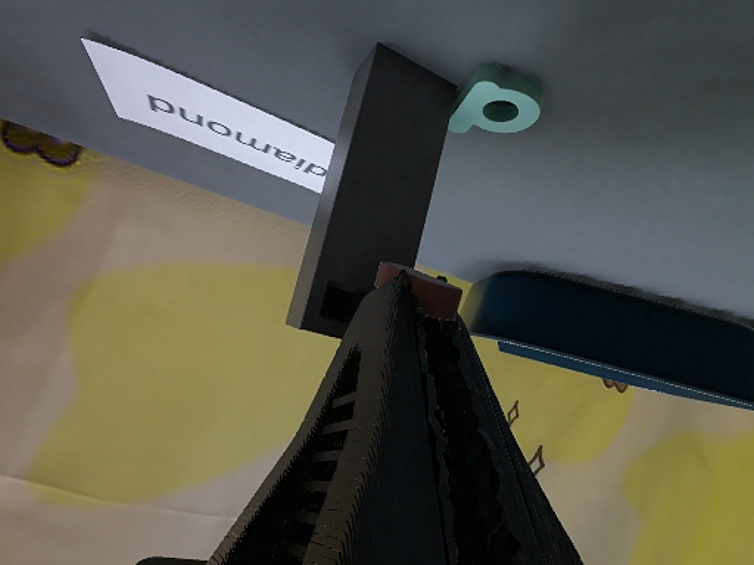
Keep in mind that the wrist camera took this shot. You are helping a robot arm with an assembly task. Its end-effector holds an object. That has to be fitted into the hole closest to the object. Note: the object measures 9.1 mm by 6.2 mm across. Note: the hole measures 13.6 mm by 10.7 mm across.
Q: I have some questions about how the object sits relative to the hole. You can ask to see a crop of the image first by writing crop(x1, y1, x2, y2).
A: crop(240, 160, 490, 410)
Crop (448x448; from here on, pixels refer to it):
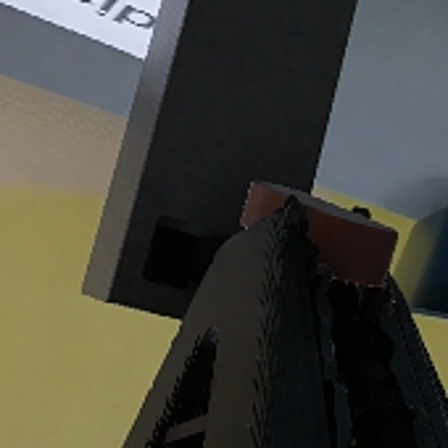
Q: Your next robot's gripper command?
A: Tilt the object's rear end 13° toward the top of the picture and 4° further from the camera, pivoting on its leading end. Roll it 4° clockwise, as seen from its rear end. Shift the object 7.4 mm toward the bottom of the picture and 4.1 mm nearer to the camera. Then guide it straight in.
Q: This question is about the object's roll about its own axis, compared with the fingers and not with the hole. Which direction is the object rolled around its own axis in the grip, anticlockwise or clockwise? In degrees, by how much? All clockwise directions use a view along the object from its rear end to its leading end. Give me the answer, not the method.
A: anticlockwise, 7°
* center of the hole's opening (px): (189, 256)
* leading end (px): (267, 205)
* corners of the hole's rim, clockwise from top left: (158, 213), (235, 235), (219, 299), (141, 278)
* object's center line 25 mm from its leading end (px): (350, 247)
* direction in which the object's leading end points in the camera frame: [-0.33, -0.20, 0.92]
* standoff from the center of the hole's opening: 20.9 mm
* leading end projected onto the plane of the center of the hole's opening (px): (212, 210)
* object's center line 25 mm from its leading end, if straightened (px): (367, 195)
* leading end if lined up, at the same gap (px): (240, 260)
